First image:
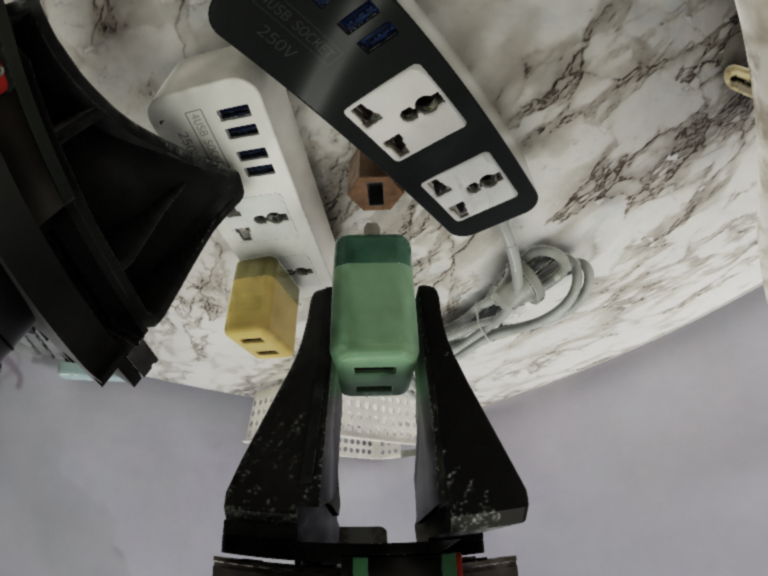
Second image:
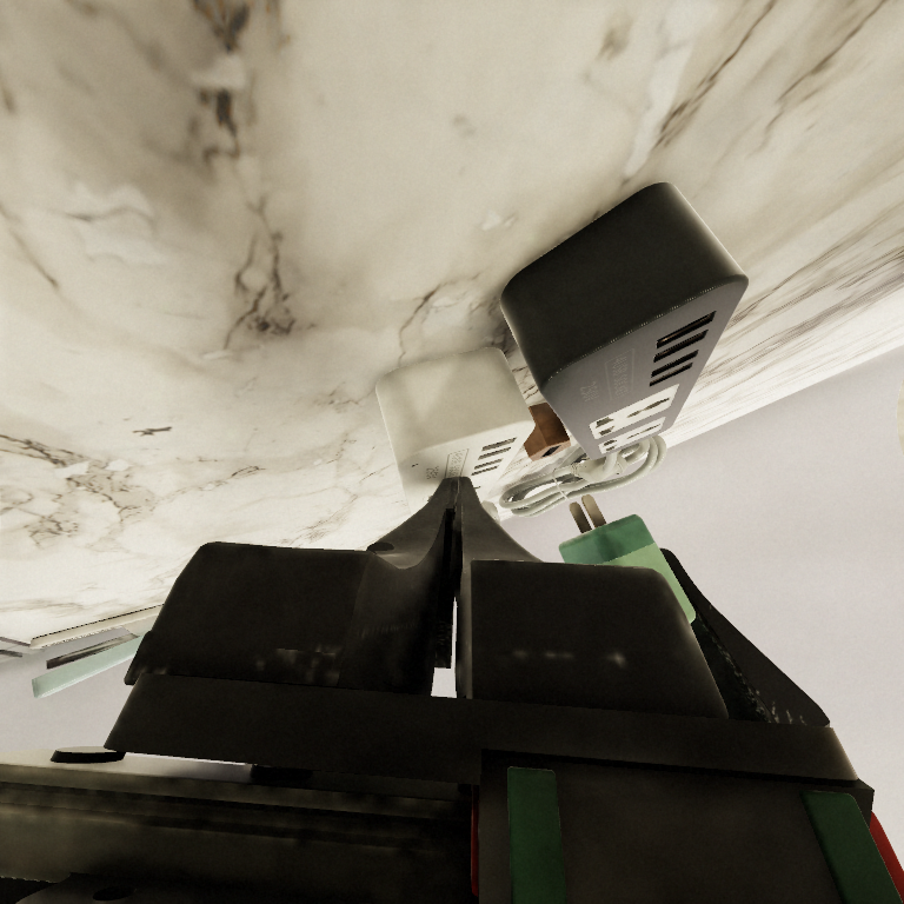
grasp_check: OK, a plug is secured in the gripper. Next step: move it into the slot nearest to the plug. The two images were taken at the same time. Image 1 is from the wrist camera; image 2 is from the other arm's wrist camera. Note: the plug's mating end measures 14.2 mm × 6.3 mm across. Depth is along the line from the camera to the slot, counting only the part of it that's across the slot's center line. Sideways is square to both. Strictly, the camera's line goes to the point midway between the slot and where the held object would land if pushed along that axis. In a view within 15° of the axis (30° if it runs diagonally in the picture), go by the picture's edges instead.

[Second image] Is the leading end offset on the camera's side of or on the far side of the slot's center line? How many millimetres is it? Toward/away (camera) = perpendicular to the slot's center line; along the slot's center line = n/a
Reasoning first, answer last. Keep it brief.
The second image: leading end at (578,499), slot at (550,451)
The first image: leading end at (371,233), slot at (375,194)
Let g be the gap along the axis, d the offset away from the second image's camera, and s the offset to the right in the second image
s ≈ 3.0 mm
In the second image it looks 27.3 mm out along the axis: 0.98 g + 0.21 d = 27.3
In the first image it looks -1.6 mm across the axis (right is positive): 0.54 d + 0.84 s = -1.6
Solving: g = 29.5 mm, d = -7.6 mm
So: Camera's side, 7.6 mm

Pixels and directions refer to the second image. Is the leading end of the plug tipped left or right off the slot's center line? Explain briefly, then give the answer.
Leading end at (578,499)
30 mm back along its center line: (608,557)
If it were straight, that would be at (605,558)
The difference has a component of 2.8 px right
At about 2.21 px/mm, that's 2.8 / 2.21 = 1.3 mm
Its rear end leans asin(1.3 / 30) = 2° that way, so its leading end points left
So: Left

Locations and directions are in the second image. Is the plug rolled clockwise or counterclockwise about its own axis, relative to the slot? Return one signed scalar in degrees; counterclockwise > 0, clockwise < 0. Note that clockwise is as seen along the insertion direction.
-4

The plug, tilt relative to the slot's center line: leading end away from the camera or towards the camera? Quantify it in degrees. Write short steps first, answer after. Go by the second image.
If it were straight, the plug would be seen about 86° from end-on
It's seen about 84° from end-on
Its rear end leans 86 - 84 = 2° towards the camera, so its leading end points away from the camera
So: Away, 2°
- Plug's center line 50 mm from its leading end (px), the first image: (373,347)
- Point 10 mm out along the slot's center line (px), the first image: (375,210)
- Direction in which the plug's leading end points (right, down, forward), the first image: [-0.03, -0.84, 0.54]
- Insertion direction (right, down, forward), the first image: [-0.01, -0.87, 0.49]
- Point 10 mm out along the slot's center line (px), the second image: (557,468)
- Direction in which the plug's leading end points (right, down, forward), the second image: [-0.34, -0.87, 0.35]
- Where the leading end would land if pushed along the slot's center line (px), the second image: (554,446)
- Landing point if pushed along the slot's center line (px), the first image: (372,182)
